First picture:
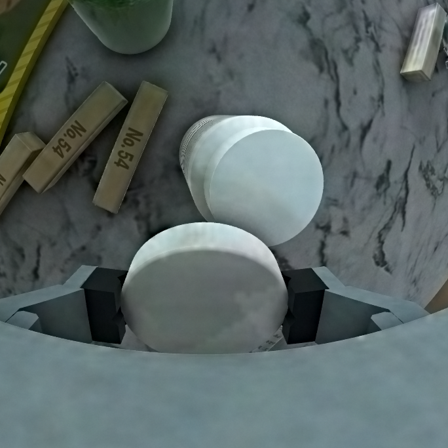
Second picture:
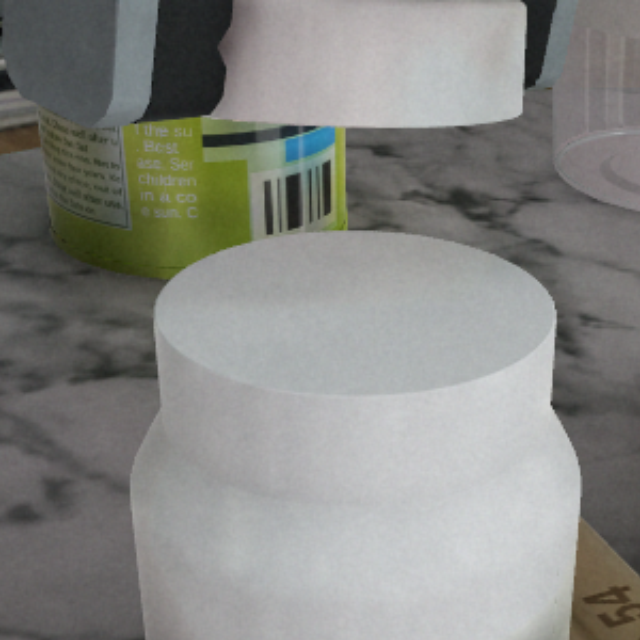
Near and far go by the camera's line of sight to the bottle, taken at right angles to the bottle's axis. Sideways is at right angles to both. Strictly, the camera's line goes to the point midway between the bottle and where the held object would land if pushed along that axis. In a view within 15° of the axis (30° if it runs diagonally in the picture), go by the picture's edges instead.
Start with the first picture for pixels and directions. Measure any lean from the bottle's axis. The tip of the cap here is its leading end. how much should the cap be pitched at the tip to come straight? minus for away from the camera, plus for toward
-2°
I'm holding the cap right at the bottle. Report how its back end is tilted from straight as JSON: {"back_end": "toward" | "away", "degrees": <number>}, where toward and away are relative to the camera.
{"back_end": "away", "degrees": 2}
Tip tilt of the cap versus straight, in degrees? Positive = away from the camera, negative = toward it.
-2°
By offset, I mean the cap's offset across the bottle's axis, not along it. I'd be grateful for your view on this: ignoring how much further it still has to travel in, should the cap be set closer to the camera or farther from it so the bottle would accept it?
closer
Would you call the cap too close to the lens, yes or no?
No
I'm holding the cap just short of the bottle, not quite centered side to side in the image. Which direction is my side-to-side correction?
Rightward.
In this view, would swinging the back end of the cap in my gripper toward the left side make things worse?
Yes
